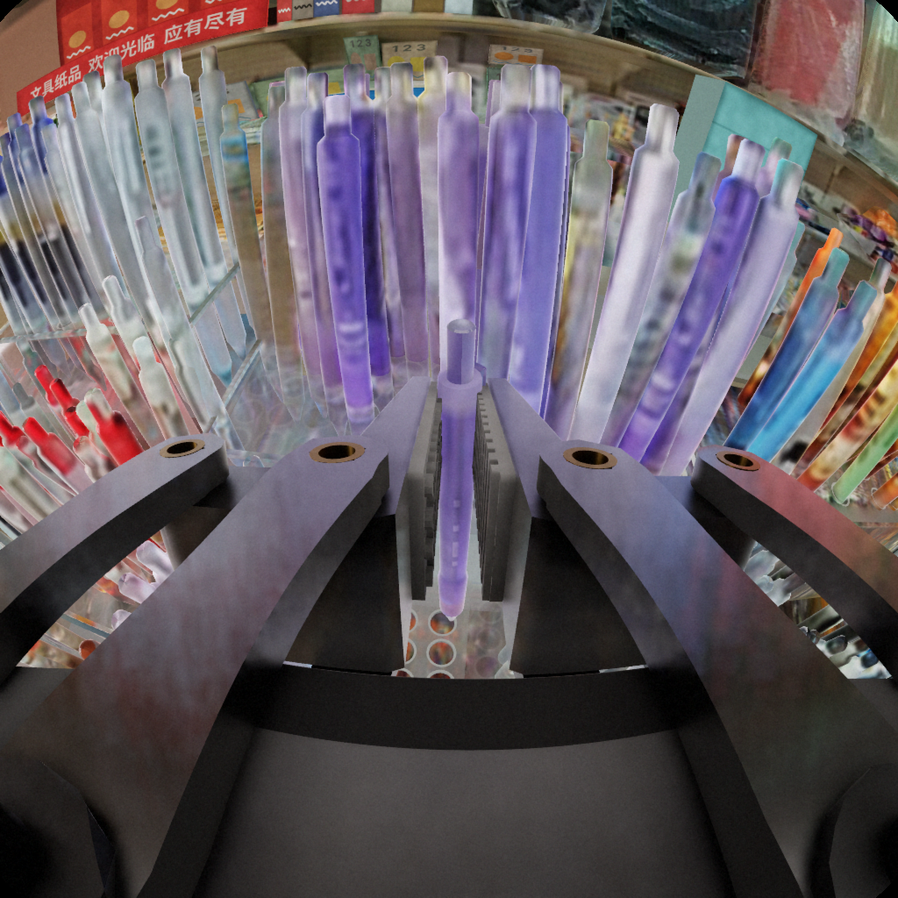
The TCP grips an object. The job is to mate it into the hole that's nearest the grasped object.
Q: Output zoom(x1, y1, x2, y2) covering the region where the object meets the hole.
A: zoom(410, 560, 510, 660)
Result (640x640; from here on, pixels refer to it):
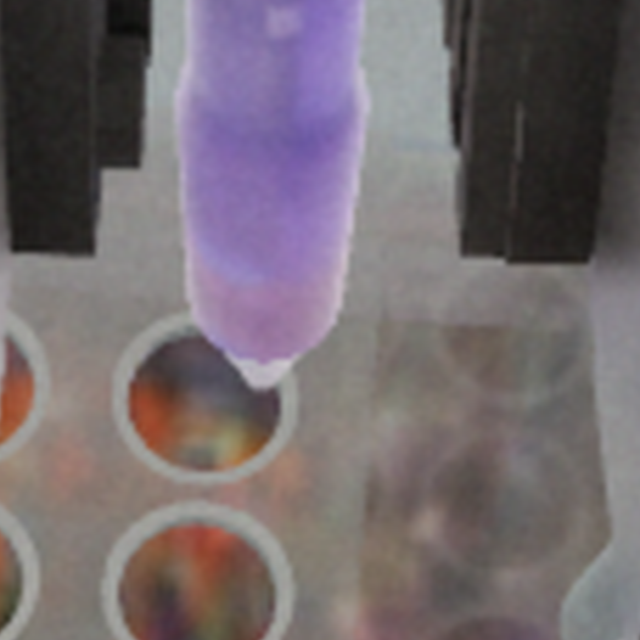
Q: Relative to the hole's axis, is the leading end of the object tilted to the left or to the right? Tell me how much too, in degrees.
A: 4 degrees right
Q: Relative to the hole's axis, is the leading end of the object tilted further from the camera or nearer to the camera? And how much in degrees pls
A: 6 degrees nearer
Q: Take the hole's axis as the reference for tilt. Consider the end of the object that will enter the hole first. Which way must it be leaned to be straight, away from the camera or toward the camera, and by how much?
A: Away from the camera, 6°
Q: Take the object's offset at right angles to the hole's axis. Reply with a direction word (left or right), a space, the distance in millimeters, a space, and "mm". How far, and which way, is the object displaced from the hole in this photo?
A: right 4 mm
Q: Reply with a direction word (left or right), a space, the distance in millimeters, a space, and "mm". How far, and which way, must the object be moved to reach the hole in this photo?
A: left 4 mm
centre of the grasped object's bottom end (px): (261, 382)
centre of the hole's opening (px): (205, 396)
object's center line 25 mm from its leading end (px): (266, 236)
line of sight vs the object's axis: 23 degrees
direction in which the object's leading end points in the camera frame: [-0.01, 0.71, 0.70]
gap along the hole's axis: 4 mm
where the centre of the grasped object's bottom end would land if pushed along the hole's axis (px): (257, 398)
